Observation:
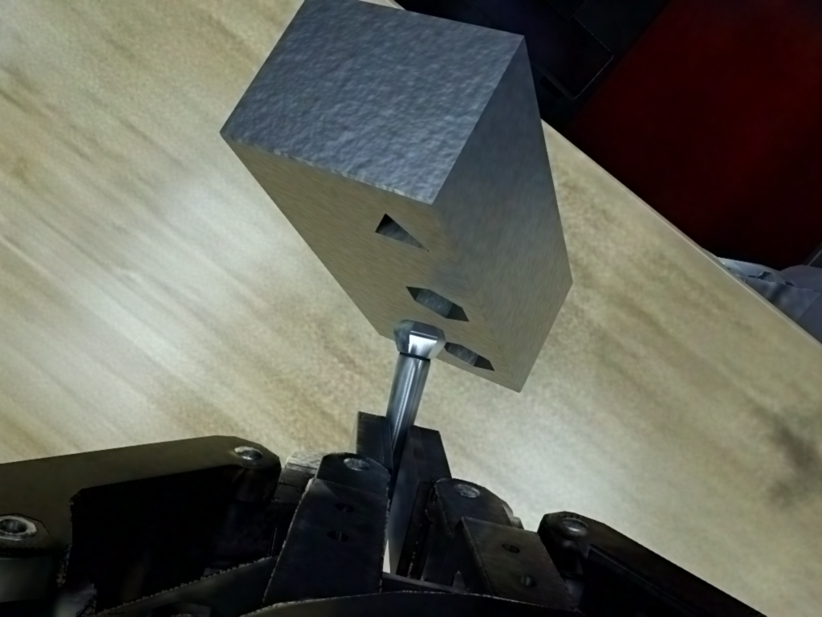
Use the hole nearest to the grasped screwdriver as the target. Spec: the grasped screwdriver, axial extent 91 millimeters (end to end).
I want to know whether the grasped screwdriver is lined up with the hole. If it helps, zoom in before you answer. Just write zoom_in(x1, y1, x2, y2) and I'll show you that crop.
zoom_in(270, 220, 550, 500)
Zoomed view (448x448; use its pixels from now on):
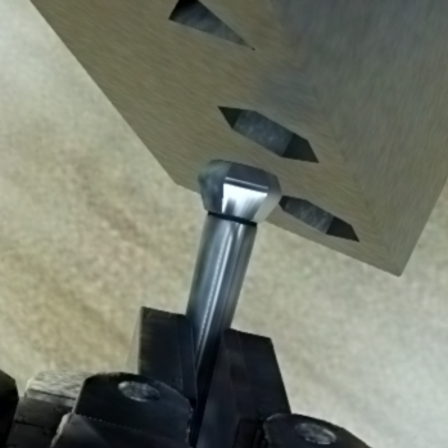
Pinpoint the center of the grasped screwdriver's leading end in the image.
(245, 165)
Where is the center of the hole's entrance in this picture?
(268, 134)
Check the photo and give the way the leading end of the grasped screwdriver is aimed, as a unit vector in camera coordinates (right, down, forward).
[0.23, -0.97, 0.08]
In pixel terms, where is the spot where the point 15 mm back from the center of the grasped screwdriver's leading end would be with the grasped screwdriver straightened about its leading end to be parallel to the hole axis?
(195, 259)
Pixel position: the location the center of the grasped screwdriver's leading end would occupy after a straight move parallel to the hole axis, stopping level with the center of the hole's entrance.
(267, 123)
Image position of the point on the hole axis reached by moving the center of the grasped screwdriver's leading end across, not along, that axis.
(247, 175)
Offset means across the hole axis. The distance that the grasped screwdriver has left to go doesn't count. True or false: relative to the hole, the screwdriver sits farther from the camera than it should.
False
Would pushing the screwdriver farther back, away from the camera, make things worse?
No
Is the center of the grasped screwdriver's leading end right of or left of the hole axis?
left
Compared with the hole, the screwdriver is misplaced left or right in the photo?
Left
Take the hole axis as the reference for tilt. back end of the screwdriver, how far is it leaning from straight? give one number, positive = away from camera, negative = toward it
+10.5°
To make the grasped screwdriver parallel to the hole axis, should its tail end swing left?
yes
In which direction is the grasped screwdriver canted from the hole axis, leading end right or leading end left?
left
